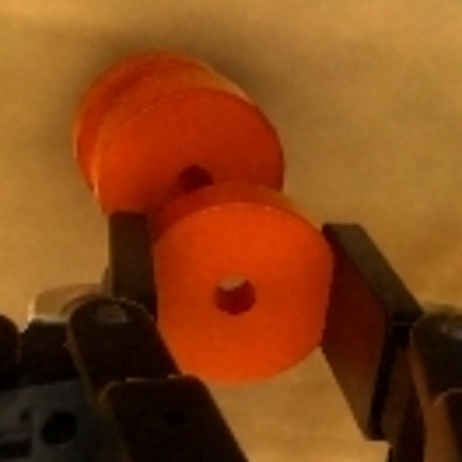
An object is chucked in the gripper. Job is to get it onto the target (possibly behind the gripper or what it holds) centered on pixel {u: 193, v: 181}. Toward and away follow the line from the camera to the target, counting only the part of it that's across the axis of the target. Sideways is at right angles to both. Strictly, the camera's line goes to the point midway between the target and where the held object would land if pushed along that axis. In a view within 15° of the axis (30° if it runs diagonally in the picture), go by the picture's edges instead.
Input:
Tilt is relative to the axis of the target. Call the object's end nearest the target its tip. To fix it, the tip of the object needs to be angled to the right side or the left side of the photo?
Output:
It needs to be angled to the left side.
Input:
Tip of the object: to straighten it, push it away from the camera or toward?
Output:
Toward
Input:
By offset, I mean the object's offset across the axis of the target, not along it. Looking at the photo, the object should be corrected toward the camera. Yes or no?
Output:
Yes
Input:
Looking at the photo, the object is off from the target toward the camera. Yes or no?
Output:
No
